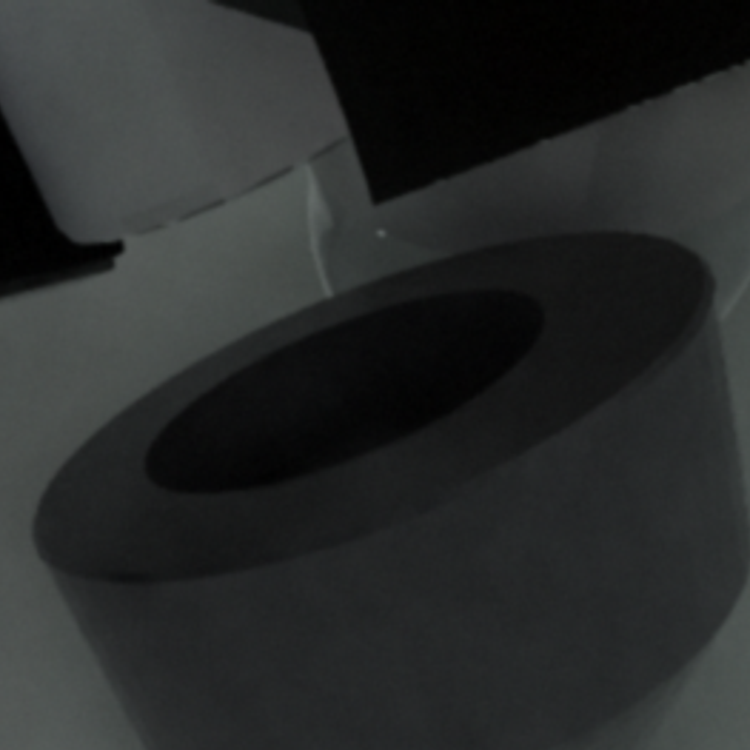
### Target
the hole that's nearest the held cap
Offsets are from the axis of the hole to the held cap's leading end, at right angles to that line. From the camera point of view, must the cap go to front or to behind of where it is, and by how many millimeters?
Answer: To behind, 2.8 mm
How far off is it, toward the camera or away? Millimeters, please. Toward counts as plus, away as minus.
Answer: +2.8 mm
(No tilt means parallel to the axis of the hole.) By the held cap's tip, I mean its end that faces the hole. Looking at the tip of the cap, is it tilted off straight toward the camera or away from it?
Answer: Away
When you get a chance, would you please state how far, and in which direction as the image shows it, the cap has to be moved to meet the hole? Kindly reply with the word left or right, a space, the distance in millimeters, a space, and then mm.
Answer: left 0.7 mm
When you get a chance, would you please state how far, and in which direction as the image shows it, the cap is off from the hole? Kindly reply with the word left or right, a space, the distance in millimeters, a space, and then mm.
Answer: right 0.7 mm
